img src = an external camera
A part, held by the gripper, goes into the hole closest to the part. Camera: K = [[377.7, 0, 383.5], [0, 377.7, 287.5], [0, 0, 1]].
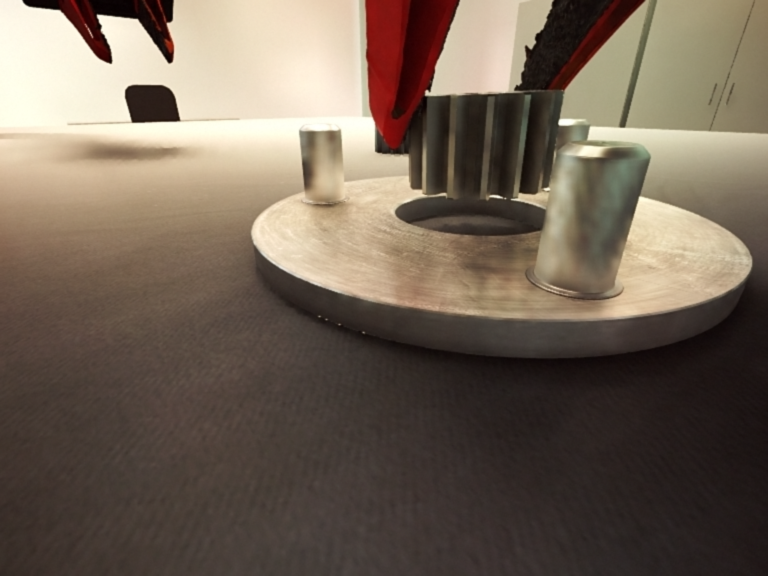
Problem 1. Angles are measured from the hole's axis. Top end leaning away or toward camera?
toward
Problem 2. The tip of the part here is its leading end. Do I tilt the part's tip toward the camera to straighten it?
Yes.
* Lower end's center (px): (476, 183)
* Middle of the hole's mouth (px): (472, 210)
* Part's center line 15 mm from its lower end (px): (479, 132)
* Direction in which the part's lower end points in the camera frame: [0.04, 0.89, 0.46]
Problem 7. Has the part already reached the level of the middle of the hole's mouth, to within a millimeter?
No
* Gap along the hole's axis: 9 mm
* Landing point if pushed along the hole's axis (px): (473, 210)
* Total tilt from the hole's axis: 2.3°
